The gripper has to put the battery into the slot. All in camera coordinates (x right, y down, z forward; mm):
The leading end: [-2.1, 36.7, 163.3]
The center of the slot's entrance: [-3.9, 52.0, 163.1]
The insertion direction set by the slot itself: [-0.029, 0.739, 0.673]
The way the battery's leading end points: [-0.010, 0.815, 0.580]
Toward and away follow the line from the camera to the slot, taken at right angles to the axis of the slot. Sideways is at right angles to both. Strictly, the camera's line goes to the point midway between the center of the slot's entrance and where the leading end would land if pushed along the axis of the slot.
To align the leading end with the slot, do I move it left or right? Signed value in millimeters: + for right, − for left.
-1.3
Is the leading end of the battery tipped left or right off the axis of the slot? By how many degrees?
Right, 1°
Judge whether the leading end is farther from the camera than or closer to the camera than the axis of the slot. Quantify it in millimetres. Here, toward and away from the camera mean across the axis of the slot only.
Farther, 10.5 mm
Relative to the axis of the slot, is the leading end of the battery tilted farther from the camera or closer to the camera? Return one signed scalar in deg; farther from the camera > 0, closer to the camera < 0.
-7
